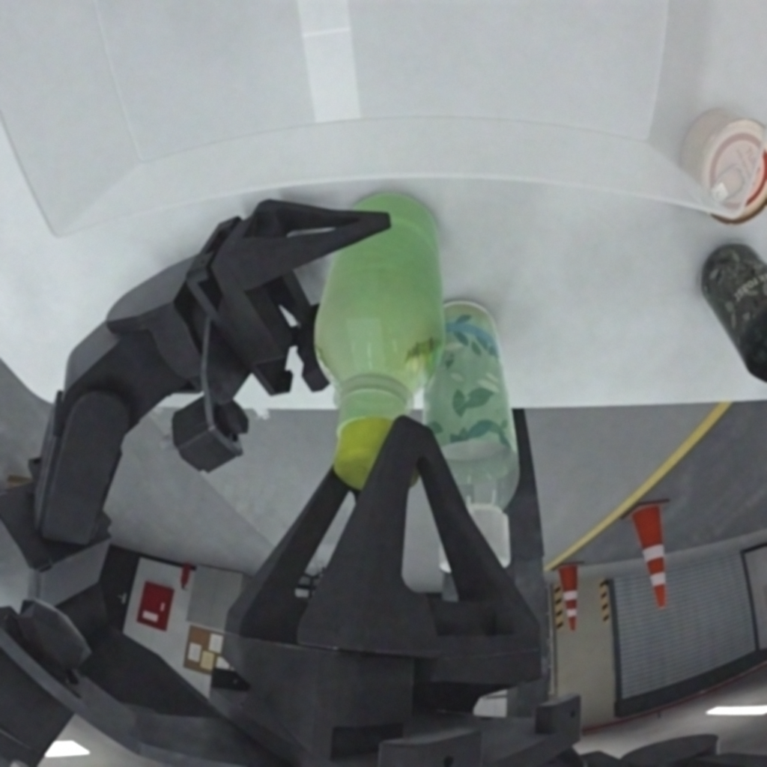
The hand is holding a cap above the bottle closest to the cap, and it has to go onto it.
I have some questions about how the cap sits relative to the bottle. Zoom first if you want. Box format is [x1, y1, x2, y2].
[310, 350, 490, 530]
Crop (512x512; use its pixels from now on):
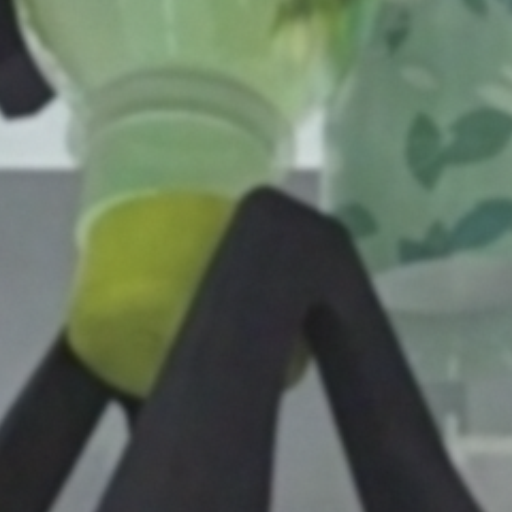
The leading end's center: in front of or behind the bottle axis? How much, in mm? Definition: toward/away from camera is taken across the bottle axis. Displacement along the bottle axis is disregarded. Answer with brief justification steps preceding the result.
Leading end at (202, 264), bottle at (171, 244)
Gap along the axis ≈ 5.8 mm
Pushed straight on, it lands at (205, 225)
Its miss has a component of 22.3 px toward the viewer
Scale that way ≈ 3.98 px/mm
Offset = 22.3 / 3.98 = 5.6 mm
Answer: In front, 5.6 mm
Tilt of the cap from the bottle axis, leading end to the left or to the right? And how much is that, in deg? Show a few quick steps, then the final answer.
Leading end at (202, 264)
10 mm back along its center line: (190, 332)
If it were straight, that would be at (197, 334)
The difference has a component of 7.0 px to the left
At about 8.28 px/mm, that's 7.0 / 8.28 = 0.8 mm
Its tail end leans asin(0.8 / 10) = 5° that way, so its leading end points to the right
Answer: Right, 5°
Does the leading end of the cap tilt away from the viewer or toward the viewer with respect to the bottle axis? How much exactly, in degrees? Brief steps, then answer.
If it were straight, the cap would be seen about 60° from end-on
It's seen about 57° from end-on
Its tail end leans 60 - 57 = 3° toward the viewer, so its leading end points away from the viewer
Answer: Away, 3°
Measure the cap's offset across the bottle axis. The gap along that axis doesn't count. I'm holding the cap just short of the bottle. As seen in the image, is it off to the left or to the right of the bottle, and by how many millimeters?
To the right, 4.2 mm
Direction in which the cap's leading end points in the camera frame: [0.14, -0.74, 0.66]
